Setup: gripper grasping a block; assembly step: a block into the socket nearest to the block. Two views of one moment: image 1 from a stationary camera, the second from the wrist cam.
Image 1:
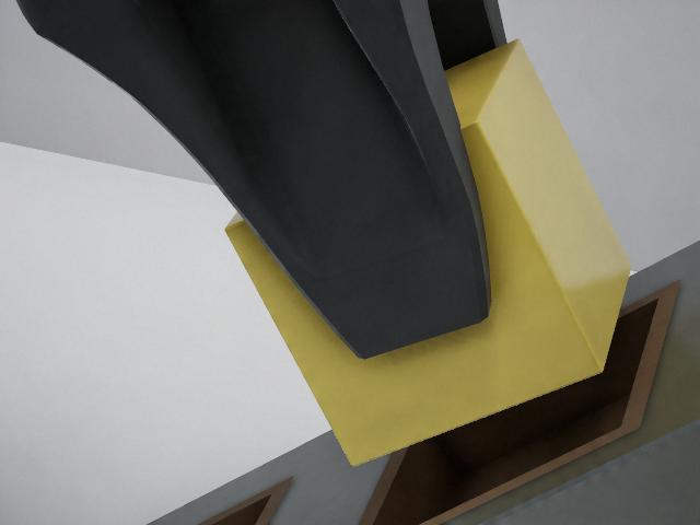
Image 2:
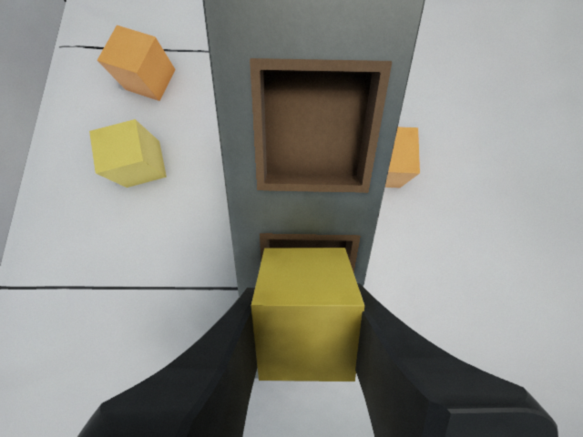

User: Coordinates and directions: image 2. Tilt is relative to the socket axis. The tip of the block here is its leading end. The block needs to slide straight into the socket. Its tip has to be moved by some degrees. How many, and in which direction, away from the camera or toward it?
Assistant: 6 degrees, toward the camera.

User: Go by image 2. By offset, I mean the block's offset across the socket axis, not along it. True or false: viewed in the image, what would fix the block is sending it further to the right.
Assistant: True

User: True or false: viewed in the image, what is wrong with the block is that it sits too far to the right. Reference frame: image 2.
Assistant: False

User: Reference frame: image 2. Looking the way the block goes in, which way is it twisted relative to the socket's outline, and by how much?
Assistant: Counterclockwise, 2°

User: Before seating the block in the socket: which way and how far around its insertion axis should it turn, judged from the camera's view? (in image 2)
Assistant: clockwise 2°

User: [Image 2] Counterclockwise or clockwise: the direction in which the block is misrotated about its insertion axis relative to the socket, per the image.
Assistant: counterclockwise

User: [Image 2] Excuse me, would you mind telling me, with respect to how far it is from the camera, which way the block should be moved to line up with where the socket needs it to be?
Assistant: Farther from the camera
